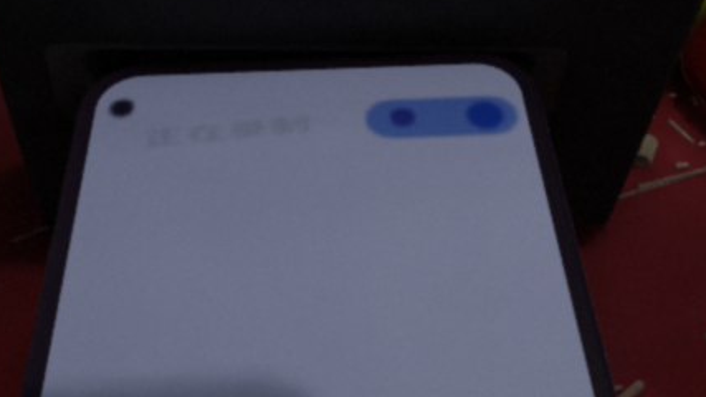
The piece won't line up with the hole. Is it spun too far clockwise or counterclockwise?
It's spun 4° too far counterclockwise.
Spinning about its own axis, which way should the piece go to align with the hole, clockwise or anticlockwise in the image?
It should go clockwise.
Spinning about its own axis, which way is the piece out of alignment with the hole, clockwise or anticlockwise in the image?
It's out anticlockwise.
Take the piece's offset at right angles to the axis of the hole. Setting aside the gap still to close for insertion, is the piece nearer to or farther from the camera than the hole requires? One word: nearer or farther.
nearer
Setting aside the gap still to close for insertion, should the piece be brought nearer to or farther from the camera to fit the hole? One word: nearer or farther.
farther
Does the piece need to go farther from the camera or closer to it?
Farther from the camera, by 2 mm.
